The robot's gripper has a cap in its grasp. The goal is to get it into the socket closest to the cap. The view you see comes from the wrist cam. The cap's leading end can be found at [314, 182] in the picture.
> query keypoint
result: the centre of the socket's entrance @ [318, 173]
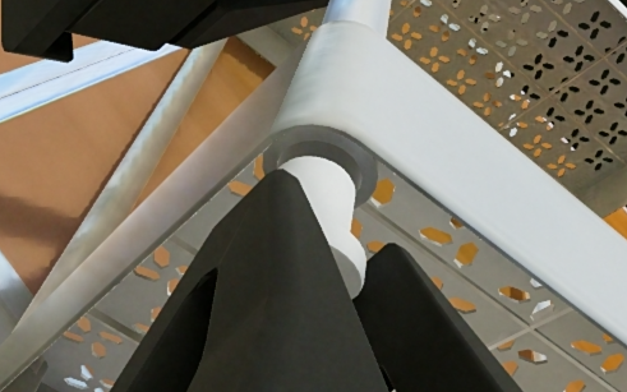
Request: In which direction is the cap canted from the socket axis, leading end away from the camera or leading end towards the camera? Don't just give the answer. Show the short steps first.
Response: Leading end at [314, 182]
10 mm back along its center line: [302, 238]
If it were straight, that would be at [301, 234]
The difference has a component of 3.4 px away from the camera
At about 4.71 px/mm, that's 3.4 / 4.71 = 0.7 mm
Its rear end leans asin(0.7 / 10) = 4° that way, so its leading end points towards the camera
Answer: towards
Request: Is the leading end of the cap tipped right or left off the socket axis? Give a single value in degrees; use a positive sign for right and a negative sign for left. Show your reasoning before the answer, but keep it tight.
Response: Leading end at [314, 182]
10 mm back along its center line: [302, 238]
If it were straight, that would be at [301, 234]
The difference has a component of 1.7 px right
At about 7.08 px/mm, that's 1.7 / 7.08 = 0.2 mm
Its rear end leans asin(0.2 / 10) = 1° that way, so its leading end points left
Answer: -1
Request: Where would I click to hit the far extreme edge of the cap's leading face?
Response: [308, 208]
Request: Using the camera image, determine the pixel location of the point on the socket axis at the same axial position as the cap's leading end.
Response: [315, 185]
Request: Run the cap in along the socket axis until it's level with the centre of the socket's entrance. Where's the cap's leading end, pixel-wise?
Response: [317, 171]
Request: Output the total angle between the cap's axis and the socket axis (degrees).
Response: 4°
